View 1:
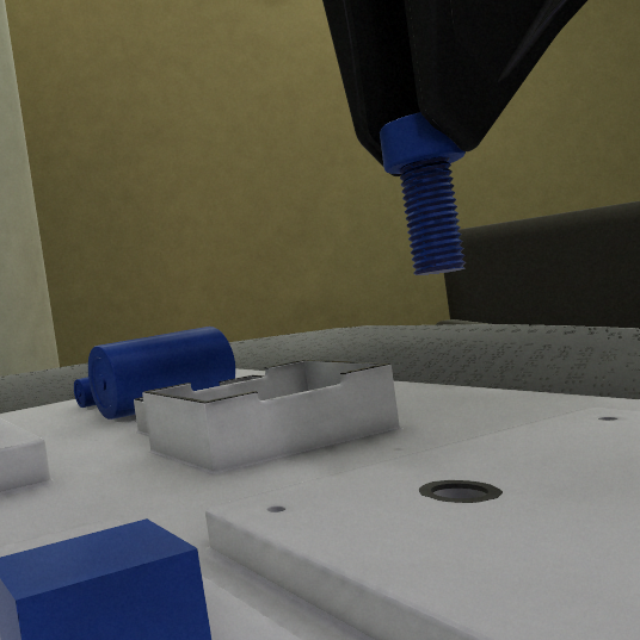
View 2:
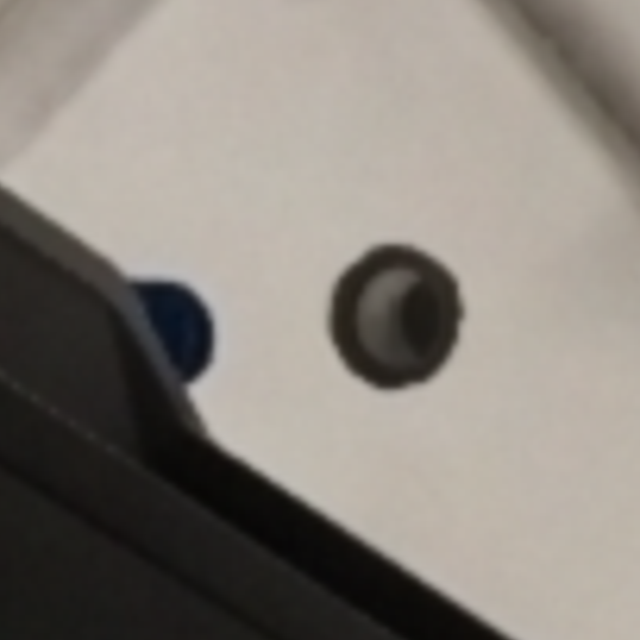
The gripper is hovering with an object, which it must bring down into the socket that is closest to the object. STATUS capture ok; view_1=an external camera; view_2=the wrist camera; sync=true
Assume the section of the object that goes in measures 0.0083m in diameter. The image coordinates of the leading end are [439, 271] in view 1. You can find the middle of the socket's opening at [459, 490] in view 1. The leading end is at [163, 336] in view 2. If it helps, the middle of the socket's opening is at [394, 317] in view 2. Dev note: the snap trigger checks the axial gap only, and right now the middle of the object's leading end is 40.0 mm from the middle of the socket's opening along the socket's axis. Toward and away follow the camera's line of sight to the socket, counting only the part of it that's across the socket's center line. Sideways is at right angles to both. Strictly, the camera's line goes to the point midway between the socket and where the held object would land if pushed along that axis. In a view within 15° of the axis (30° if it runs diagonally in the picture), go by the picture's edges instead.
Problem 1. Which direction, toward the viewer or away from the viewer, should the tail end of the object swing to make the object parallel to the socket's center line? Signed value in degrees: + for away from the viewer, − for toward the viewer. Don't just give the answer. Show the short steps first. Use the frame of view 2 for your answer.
If it were straight, the object would be seen about 32° from end-on
It's seen about 27° from end-on
Its tail end leans 32 - 27 = 5° toward the viewer, so its leading end points away from the viewer
Answer: 5

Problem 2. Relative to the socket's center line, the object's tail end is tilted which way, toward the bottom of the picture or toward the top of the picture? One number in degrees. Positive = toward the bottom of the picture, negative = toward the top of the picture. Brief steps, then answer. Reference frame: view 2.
Leading end at [163, 336]
10 mm back along its center line: [98, 338]
If it were straight, that would be at [85, 336]
The difference has a component of 1.9 px toward the bottom of the picture
At about 14.6 px/mm, that's 1.9 / 14.6 = 0.1 mm
Its tail end leans asin(0.1 / 10) = 1° that way, so its leading end points toward the top of the picture
Answer: 1

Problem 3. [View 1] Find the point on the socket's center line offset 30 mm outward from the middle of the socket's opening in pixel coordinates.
[437, 328]

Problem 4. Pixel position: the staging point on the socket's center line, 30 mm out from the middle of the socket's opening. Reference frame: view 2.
[217, 314]

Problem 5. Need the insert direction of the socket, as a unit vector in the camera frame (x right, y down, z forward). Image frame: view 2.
[0.59, -0.03, 0.80]

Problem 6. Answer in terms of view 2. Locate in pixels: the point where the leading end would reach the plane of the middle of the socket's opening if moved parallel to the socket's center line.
[410, 336]

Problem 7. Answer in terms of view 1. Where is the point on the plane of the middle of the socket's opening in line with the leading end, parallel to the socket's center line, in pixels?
[467, 487]

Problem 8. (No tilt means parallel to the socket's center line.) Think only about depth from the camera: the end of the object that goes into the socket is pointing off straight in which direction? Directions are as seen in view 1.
Toward the camera

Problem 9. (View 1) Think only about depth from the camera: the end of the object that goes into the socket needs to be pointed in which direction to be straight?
Away from the camera
